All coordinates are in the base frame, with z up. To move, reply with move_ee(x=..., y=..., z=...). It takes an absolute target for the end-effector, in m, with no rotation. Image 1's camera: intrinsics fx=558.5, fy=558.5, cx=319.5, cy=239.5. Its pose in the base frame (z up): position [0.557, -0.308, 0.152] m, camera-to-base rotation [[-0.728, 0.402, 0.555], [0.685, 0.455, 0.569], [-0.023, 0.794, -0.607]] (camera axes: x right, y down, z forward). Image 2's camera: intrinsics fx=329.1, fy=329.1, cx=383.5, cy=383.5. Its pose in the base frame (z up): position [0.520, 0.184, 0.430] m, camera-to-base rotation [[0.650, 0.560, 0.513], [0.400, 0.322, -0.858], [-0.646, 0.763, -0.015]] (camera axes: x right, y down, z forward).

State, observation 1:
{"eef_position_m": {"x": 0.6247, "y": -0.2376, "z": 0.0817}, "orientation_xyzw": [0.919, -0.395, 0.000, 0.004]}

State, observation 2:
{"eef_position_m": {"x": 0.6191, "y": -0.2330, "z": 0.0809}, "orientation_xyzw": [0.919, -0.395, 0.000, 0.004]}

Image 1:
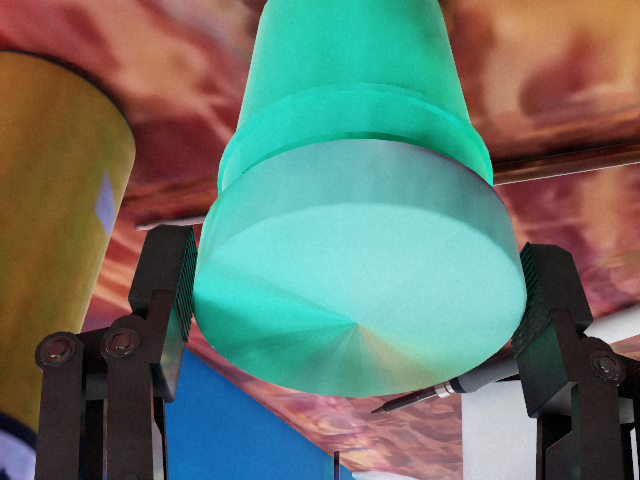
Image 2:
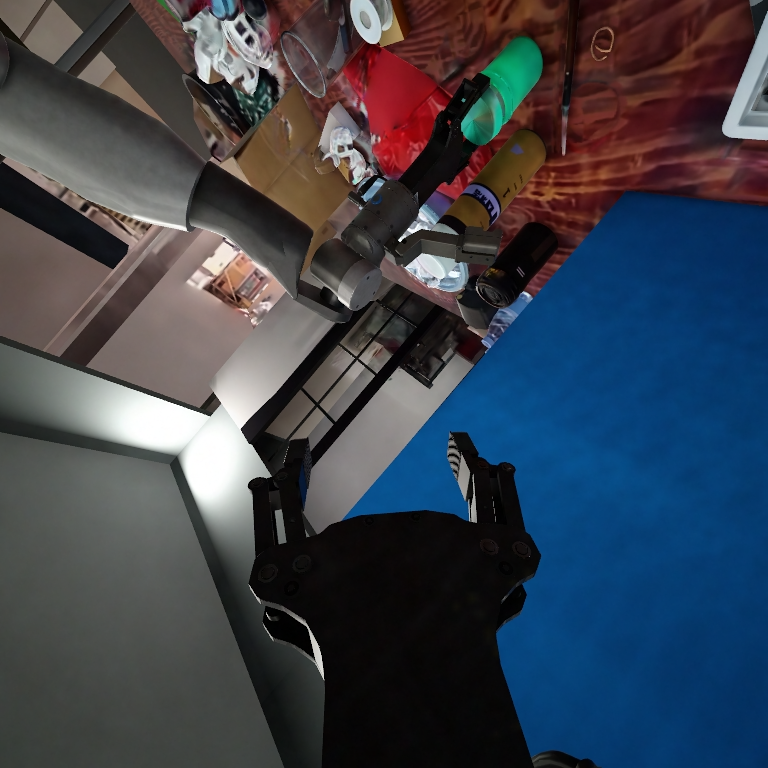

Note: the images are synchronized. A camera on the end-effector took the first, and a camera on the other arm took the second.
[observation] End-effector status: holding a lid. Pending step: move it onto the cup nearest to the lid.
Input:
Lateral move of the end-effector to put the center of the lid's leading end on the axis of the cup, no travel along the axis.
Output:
move_ee(x=0.6196, y=-0.2326, z=0.0809)

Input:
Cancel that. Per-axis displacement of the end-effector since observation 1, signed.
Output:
{"x": -0.0056, "y": 0.0046, "z": -0.0008}

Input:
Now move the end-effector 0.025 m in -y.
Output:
move_ee(x=0.6191, y=-0.2580, z=0.0809)
